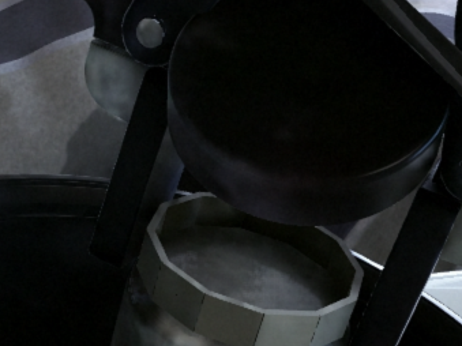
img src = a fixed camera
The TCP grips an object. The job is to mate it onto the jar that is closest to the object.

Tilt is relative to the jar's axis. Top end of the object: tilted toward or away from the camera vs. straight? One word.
toward
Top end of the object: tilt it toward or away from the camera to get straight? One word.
away
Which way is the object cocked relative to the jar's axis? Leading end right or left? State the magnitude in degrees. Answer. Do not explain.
Right, 6°
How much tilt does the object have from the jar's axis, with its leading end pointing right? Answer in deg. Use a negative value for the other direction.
6
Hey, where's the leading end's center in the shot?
(303, 116)
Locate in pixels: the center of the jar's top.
(256, 250)
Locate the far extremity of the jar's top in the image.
(272, 201)
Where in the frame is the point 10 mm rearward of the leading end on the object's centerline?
(310, 74)
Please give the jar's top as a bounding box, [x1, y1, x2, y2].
[148, 192, 362, 315]
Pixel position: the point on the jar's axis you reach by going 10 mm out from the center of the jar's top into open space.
(272, 201)
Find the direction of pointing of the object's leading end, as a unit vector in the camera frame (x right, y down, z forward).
[0.00, 0.53, 0.85]
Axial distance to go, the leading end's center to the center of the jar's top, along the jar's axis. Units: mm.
25.7 mm
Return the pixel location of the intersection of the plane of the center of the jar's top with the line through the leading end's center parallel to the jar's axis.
(261, 247)
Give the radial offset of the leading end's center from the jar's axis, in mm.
1.6 mm
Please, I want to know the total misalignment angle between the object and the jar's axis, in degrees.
26°
